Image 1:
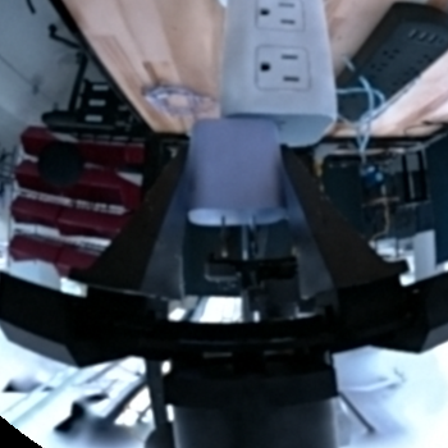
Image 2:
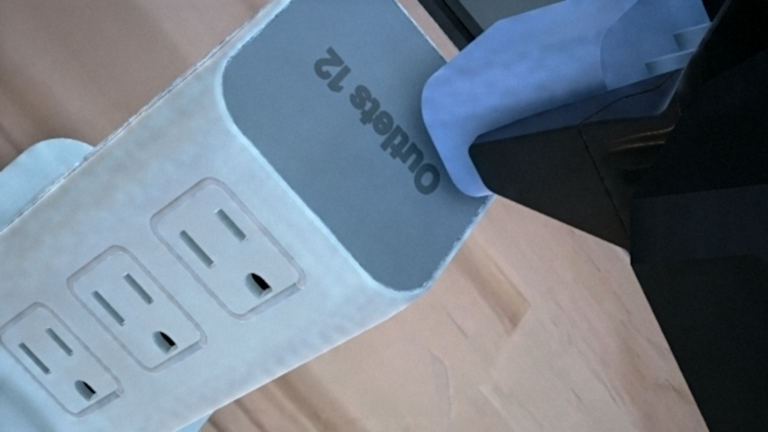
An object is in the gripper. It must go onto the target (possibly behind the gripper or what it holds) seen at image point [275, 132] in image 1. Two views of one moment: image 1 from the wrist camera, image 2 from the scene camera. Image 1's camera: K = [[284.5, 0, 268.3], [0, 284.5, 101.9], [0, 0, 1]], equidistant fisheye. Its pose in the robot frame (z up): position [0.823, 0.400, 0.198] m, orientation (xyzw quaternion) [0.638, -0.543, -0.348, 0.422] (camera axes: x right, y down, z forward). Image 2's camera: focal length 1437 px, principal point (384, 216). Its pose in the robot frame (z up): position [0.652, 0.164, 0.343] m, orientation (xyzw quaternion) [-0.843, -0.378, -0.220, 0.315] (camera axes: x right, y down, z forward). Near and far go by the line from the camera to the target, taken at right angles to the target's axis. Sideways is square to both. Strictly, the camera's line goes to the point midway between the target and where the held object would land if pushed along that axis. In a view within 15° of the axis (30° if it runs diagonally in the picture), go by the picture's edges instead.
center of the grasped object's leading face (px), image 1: (233, 133)
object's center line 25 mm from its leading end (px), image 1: (235, 179)
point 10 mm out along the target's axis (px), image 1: (275, 149)
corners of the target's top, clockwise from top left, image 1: (217, 110), (344, 113), (313, 146), (223, 144)
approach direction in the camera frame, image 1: [-0.01, -0.92, 0.40]
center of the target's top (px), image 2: (375, 122)
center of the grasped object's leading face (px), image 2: (489, 106)
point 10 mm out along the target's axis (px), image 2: (406, 100)
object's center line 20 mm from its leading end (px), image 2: (567, 86)
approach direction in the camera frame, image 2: [-0.61, 0.37, 0.70]
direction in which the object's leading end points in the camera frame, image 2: [-0.72, 0.14, 0.68]
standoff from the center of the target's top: 0.006 m
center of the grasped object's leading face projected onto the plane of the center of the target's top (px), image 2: (471, 118)
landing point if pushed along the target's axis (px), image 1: (234, 122)
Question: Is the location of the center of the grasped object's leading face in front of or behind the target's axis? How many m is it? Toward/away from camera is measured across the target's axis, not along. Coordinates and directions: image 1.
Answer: in front, 0.016 m
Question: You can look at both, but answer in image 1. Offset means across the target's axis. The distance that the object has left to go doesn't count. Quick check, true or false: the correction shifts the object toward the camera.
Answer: False
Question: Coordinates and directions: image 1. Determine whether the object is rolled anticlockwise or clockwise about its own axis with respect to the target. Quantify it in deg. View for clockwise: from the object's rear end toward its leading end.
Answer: clockwise, 6°
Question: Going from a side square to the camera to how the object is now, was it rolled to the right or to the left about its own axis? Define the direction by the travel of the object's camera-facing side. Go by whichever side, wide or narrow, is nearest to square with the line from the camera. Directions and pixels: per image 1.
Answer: right
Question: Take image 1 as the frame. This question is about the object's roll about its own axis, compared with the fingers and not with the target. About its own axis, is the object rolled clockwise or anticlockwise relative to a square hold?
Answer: clockwise
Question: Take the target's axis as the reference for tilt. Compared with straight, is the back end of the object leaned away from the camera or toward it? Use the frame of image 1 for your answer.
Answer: Toward the camera
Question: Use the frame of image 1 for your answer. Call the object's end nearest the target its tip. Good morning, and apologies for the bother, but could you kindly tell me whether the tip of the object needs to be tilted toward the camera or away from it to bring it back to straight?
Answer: Toward
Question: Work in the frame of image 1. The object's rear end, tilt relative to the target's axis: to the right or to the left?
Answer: right
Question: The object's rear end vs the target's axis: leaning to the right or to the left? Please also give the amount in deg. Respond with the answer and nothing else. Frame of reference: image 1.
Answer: right, 4°
